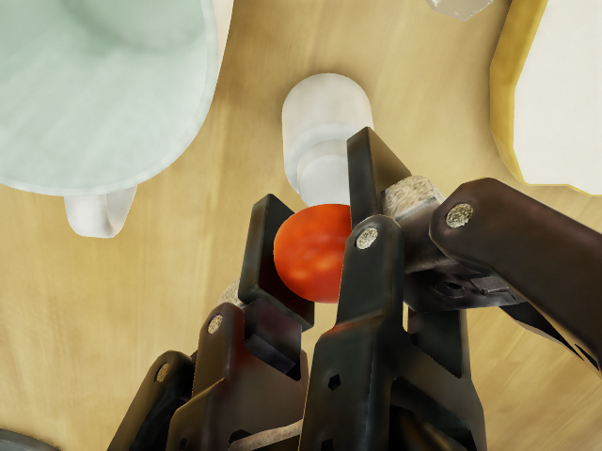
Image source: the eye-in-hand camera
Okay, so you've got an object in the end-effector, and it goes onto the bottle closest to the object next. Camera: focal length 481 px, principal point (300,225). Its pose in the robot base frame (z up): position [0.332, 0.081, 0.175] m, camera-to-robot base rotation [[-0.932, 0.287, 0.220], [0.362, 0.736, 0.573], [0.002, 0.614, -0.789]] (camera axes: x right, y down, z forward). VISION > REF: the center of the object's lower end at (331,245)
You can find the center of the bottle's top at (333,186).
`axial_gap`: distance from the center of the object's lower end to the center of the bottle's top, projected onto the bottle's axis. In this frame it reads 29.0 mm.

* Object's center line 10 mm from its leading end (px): (332,275)
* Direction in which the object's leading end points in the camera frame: [0.03, -0.69, 0.73]
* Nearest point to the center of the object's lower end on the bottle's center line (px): (339,248)
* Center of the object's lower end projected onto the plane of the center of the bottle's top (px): (326,184)
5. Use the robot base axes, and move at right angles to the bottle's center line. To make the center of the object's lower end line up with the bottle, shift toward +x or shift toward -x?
-x
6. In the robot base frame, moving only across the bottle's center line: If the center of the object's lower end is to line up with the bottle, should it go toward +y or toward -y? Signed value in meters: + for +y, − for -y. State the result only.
0.0015
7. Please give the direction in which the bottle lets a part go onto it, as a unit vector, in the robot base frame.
[0.00, 0.00, -1.00]
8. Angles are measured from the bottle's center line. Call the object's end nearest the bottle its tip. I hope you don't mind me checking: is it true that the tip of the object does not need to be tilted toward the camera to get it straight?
Yes
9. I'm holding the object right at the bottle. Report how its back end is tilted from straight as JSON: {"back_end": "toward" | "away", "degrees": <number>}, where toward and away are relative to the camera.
{"back_end": "away", "degrees": 5}
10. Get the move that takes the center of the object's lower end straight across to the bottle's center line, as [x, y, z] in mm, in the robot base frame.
[-1.6, 1.5, 0.0]
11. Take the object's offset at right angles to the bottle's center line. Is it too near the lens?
Yes
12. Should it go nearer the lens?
No
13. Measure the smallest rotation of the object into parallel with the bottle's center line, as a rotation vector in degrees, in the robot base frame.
[5, -4, 0]
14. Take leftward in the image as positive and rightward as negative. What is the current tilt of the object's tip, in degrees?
-3°
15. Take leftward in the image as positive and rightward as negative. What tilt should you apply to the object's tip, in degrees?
3°
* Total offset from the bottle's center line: 0.0022 m
